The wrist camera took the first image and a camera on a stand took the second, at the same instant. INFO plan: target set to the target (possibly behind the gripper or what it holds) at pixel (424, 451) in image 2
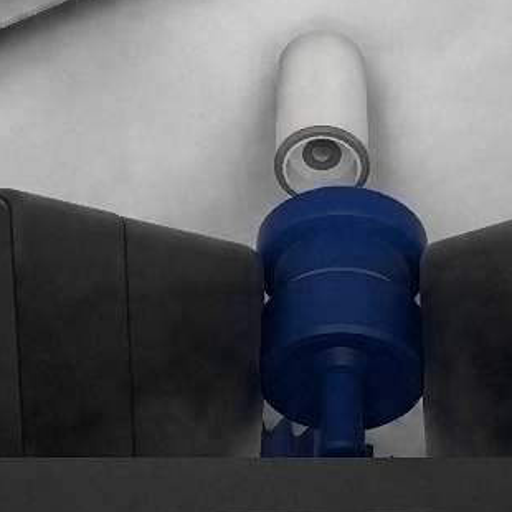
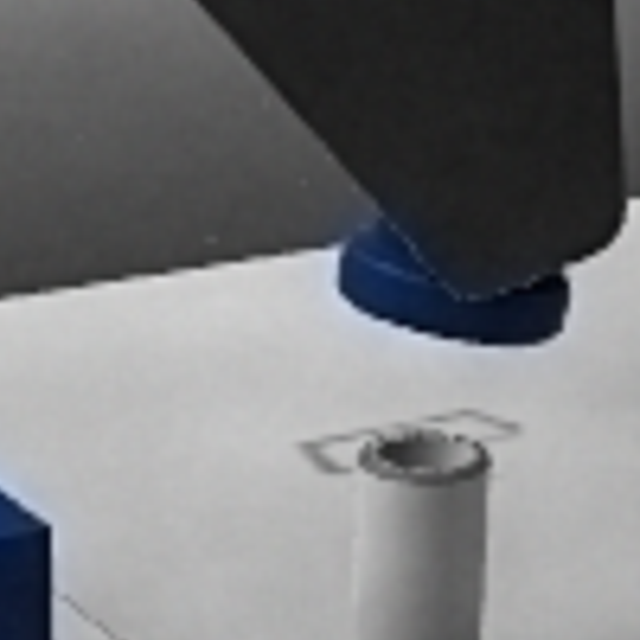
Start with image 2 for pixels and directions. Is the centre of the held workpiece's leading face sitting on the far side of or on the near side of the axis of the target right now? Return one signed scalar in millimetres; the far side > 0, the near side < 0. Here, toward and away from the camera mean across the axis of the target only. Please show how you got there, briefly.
Image 2: leading end at (448,310), target at (424,451)
Image 1: leading end at (341,242), target at (321,168)
Let g be the gap along the axis, d the offset away from image 2's camera, and s the offset to the right in image 2
s ≈ 1.3 mm
In image 2 it looks 8.7 mm out along the axis: 0.94 g + 0.33 d = 8.7
In image 1 it looks 1.7 mm across the axis (right is positive): 0.98 d - 0.18 s = 1.7
Solving: g = 8.6 mm, d = 2.0 mm
Answer: 2.0
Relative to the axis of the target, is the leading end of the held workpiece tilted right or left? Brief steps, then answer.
Leading end at (448,310)
10 mm back along its center line: (479,152)
If it were straight, that would be at (450,150)
The difference has a component of 28.8 px right
At about 16.34 px/mm, that's 28.8 / 16.34 = 1.8 mm
Its rear end leans asin(1.8 / 10) = 10° that way, so its leading end points left
Answer: Left
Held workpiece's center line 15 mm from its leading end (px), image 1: (341,382)
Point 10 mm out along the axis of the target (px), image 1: (321,237)
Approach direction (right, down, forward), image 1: [0.04, -0.53, 0.85]
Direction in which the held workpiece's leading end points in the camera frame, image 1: [0.04, -0.67, 0.74]
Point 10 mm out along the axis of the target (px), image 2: (427,295)
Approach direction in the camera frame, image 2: [0.06, 0.96, 0.26]
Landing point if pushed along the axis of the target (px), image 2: (445,441)
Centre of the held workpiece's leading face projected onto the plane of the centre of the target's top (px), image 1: (341,183)
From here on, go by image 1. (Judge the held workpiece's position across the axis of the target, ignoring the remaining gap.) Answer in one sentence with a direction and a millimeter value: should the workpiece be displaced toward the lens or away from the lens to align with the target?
It should be displaced 1.6 mm toward the lens.
